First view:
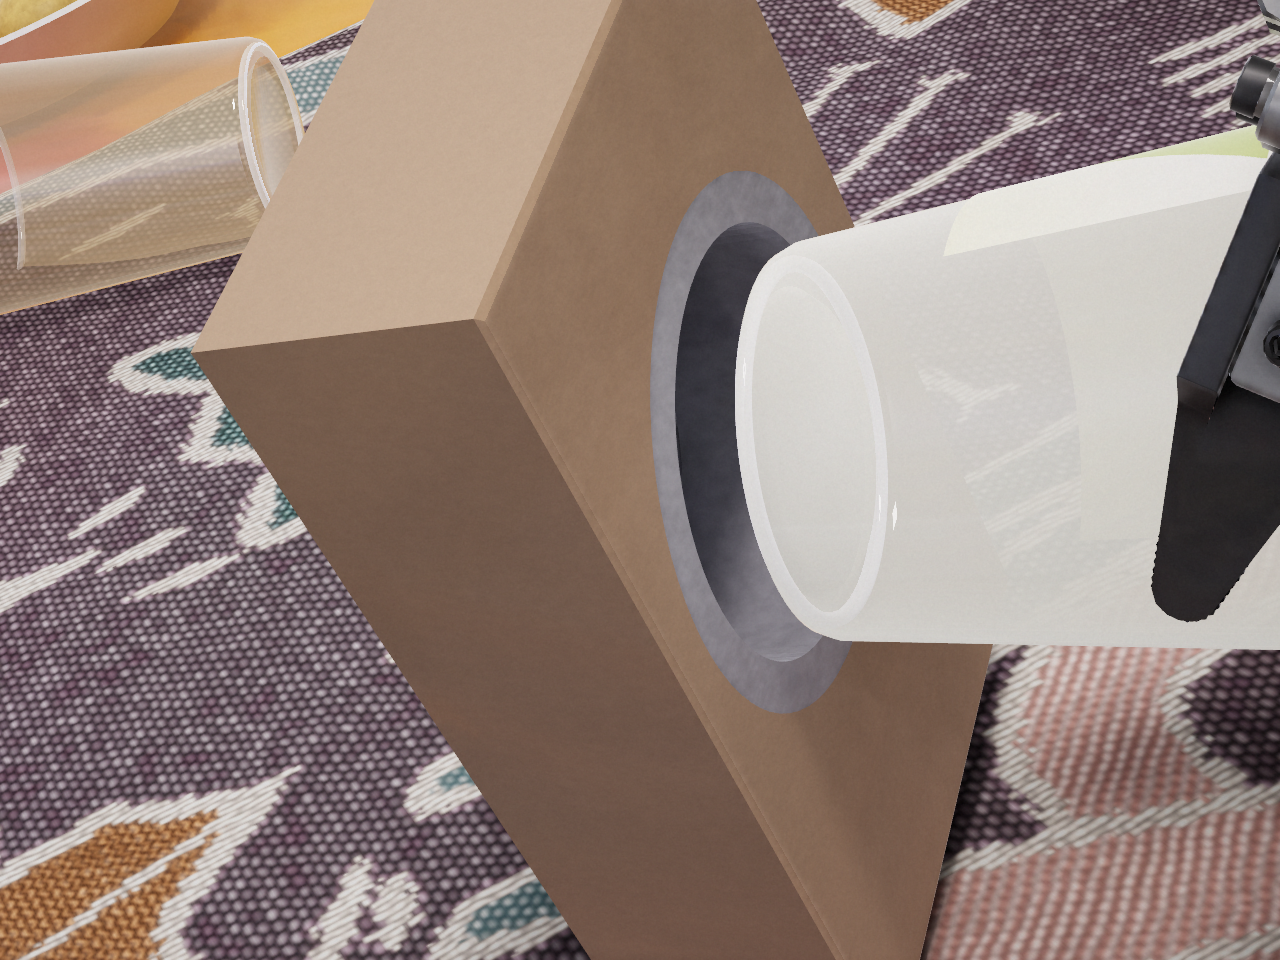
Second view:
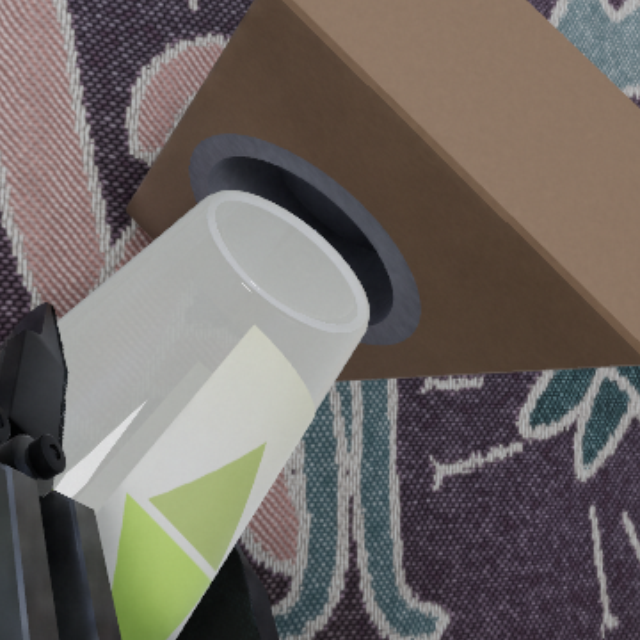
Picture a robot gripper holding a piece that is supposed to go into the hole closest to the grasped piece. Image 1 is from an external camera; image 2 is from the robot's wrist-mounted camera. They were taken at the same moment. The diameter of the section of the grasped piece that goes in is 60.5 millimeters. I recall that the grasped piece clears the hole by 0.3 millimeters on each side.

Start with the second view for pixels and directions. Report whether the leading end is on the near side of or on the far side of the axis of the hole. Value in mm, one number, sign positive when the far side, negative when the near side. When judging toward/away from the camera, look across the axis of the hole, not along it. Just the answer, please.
3.0
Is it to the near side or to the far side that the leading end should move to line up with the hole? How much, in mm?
near side, 3.0 mm
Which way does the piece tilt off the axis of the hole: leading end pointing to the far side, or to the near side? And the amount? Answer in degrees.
near side, 1 degree
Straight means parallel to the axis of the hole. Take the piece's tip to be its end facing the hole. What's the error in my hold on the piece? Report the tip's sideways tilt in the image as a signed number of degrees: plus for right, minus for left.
-3°
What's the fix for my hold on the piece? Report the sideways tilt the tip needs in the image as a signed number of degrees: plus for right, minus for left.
3°
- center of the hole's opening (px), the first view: [772, 441]
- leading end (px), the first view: [802, 449]
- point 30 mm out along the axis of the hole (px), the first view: [976, 422]
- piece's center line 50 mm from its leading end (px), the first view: [1154, 403]
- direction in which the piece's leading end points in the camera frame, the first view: [-0.90, 0.12, 0.41]
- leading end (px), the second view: [282, 257]
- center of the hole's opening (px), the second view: [291, 244]
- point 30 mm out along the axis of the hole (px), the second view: [220, 320]
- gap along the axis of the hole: 3.3 mm
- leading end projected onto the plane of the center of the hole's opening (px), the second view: [289, 249]
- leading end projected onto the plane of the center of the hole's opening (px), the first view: [780, 451]
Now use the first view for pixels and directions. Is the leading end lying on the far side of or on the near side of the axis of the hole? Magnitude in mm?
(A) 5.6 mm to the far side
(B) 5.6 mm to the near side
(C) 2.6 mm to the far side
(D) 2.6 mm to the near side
C
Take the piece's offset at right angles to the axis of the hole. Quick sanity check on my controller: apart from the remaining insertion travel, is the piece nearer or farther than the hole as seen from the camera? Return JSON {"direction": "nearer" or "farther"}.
{"direction": "farther"}
